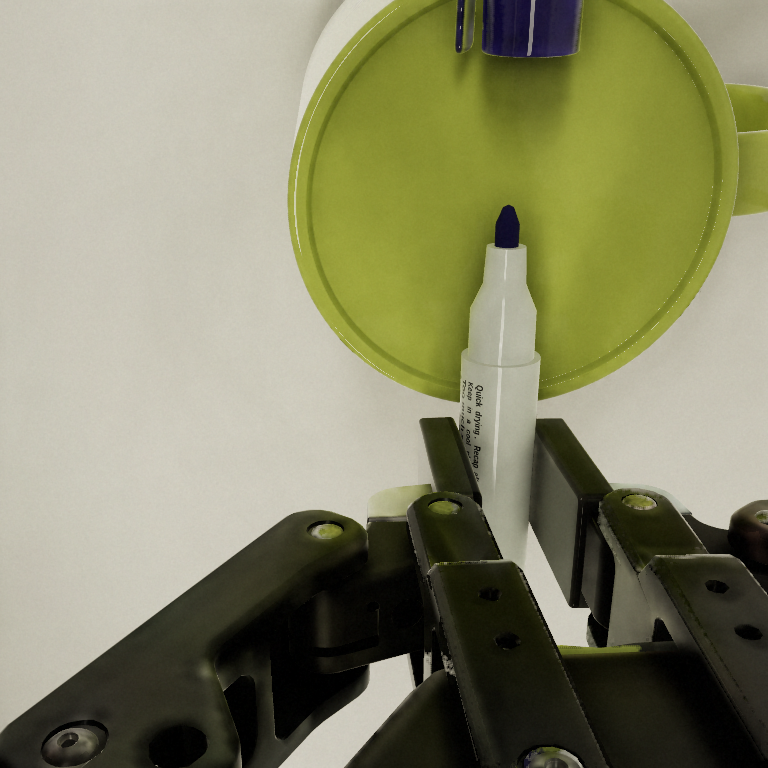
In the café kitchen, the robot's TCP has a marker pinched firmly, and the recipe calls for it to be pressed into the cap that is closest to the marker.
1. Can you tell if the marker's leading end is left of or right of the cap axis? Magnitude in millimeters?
Left, 2.1 mm
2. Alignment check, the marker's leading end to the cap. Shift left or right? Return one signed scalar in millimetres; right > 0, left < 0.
2.1
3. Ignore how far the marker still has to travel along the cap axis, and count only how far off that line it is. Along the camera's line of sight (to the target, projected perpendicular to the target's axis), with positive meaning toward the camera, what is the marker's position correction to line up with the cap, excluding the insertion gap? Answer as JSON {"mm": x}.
{"mm": 3.9}
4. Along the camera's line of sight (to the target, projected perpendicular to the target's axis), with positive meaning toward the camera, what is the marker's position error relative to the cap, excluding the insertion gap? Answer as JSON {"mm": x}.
{"mm": -3.9}
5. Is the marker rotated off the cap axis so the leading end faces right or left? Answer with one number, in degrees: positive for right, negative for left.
0
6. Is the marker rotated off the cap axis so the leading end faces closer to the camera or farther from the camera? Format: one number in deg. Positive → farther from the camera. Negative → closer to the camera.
8
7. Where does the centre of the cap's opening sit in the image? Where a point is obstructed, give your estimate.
[530, 51]
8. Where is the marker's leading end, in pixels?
[508, 204]
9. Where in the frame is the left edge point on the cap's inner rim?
[488, 51]
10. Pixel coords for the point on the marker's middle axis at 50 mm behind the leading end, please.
[495, 457]
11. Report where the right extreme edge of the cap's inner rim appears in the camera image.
[572, 51]
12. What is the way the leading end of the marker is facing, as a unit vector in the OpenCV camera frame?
[0.00, -0.94, -0.34]
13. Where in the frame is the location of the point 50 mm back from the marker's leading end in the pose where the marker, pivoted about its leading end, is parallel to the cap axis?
[495, 440]
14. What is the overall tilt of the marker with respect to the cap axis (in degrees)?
8°
